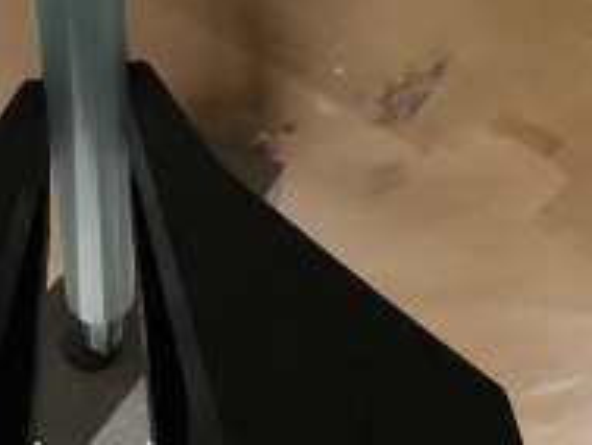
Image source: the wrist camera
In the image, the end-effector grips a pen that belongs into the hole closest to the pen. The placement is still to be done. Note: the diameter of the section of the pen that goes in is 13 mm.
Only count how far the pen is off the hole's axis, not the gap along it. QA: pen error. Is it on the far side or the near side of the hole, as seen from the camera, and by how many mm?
Near side, 5 mm
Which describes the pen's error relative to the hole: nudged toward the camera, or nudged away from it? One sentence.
It's nudged toward the camera.
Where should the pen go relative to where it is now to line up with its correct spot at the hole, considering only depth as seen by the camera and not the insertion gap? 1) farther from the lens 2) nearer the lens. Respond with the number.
1
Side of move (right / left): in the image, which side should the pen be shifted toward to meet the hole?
Left
